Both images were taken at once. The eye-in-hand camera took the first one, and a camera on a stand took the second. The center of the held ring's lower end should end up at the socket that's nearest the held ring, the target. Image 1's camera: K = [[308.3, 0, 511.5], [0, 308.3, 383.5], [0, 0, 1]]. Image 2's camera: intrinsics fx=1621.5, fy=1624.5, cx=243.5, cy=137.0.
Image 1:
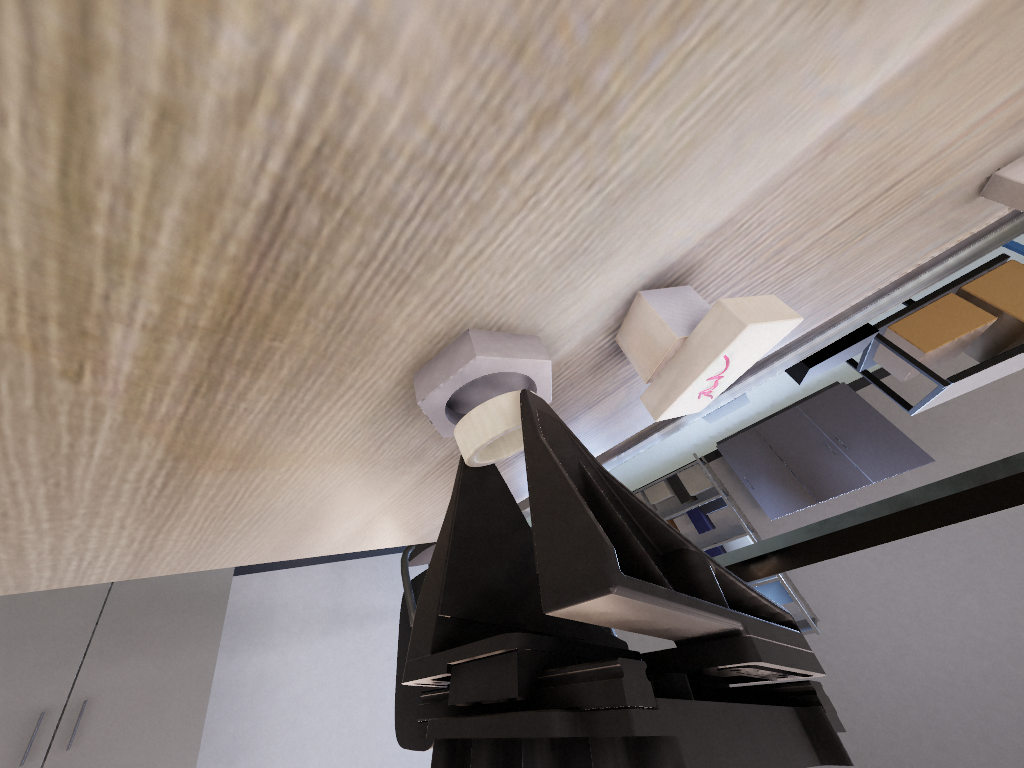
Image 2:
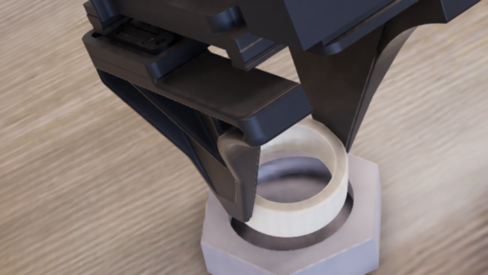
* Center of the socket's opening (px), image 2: (290, 202)
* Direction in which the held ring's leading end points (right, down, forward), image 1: [-0.43, -0.80, 0.42]
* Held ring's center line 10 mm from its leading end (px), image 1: (505, 435)
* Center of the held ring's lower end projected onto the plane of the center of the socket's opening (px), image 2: (290, 202)
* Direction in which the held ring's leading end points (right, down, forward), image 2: [0.03, 0.60, 0.80]
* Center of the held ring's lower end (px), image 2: (287, 187)
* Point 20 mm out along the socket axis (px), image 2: (282, 162)
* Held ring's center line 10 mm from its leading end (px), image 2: (287, 170)
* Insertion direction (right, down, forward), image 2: [0.15, 0.71, 0.69]
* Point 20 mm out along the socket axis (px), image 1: (503, 439)

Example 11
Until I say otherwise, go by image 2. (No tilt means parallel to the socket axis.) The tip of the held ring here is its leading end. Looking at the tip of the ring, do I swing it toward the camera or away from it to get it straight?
Toward

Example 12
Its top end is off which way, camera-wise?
Toward the camera.
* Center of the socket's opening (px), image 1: (492, 403)
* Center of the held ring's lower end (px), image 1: (496, 416)

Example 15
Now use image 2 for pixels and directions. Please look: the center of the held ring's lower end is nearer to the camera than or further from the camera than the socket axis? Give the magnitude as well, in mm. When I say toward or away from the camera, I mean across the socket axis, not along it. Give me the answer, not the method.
0.0 mm

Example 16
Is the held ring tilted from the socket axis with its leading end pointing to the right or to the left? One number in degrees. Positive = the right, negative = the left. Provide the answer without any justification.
-5.7

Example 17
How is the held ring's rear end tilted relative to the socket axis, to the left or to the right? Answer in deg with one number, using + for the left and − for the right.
-5.7
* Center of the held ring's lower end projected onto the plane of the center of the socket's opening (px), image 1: (492, 403)
